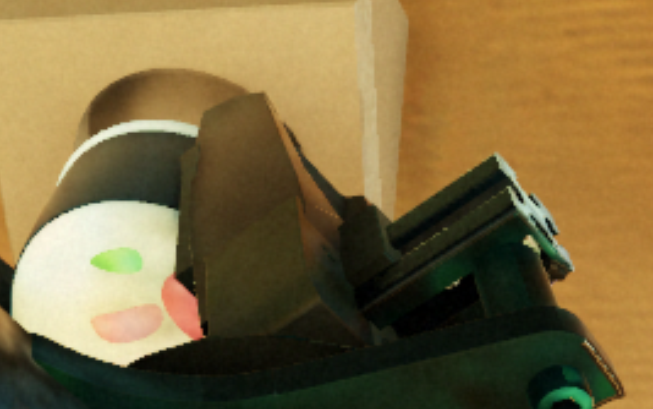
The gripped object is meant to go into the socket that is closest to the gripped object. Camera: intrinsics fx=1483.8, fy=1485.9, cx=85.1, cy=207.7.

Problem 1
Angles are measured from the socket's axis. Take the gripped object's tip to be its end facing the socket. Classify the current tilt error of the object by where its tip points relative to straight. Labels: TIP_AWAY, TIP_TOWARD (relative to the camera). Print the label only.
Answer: TIP_AWAY
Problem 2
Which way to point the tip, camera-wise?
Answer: Toward the camera.
